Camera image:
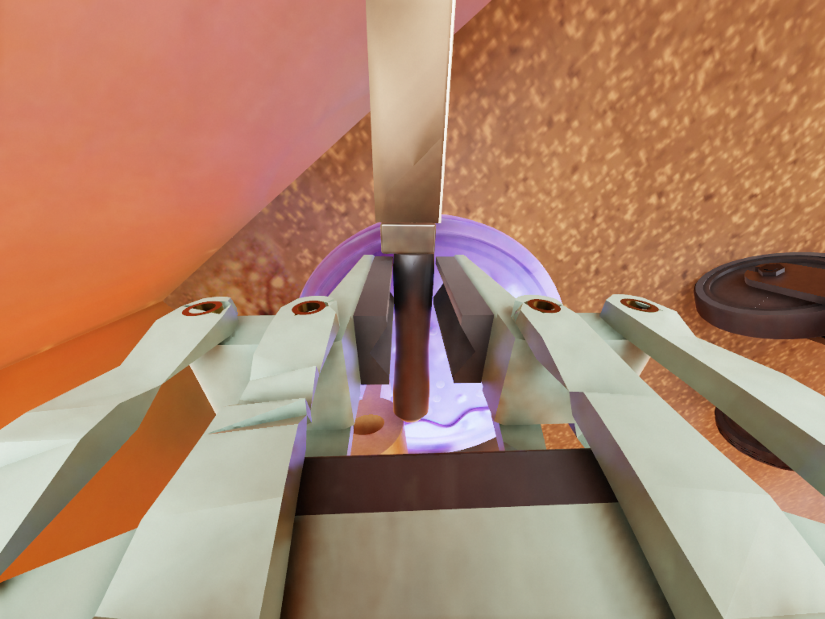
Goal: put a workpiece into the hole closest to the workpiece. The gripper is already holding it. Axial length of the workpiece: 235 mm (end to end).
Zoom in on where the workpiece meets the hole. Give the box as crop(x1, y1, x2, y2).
crop(320, 310, 540, 530)
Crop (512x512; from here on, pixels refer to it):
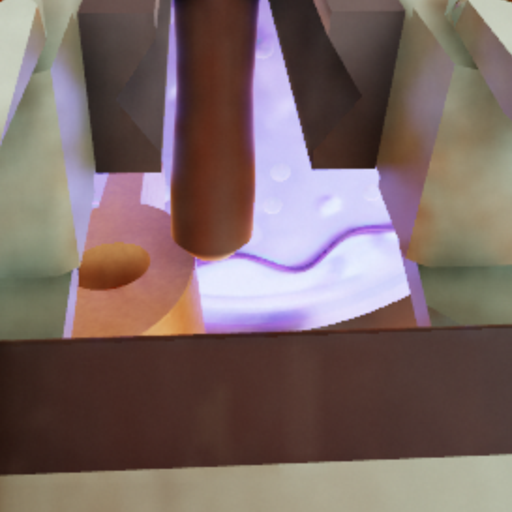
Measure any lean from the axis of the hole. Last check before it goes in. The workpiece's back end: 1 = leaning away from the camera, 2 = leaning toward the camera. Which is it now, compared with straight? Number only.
2
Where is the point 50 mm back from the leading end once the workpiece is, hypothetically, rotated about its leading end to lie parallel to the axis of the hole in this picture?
[190, 73]
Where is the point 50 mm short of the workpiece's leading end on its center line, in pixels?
[215, 79]
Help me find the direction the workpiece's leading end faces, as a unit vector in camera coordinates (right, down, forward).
[-0.02, 0.89, 0.46]
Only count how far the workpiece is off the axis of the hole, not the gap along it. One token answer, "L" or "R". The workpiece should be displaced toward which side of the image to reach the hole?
L
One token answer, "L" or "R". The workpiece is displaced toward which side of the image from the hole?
R
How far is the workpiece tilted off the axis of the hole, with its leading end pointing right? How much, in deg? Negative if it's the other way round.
-5
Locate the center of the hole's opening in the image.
[109, 265]
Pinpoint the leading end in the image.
[211, 250]
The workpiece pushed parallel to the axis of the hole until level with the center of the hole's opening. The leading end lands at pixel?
[212, 258]
